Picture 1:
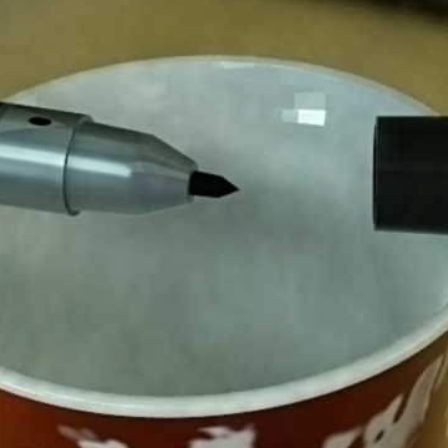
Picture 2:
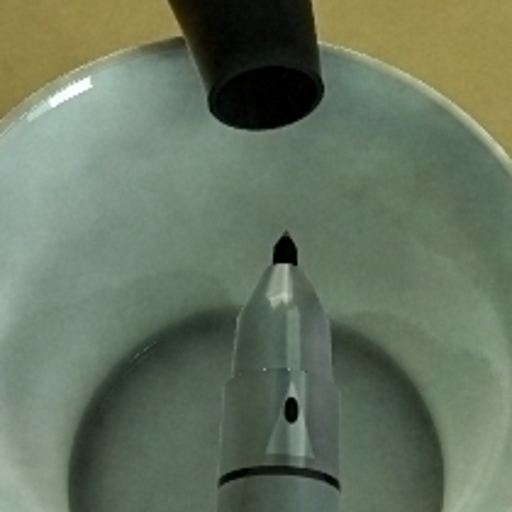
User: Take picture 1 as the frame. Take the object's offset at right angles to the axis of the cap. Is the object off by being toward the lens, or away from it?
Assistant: Away from the lens, 1.5 mm.
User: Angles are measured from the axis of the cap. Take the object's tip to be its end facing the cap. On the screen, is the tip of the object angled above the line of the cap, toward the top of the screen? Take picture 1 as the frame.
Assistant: No
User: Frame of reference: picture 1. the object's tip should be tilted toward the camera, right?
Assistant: no
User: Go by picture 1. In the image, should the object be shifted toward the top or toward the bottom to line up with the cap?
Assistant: Toward the top
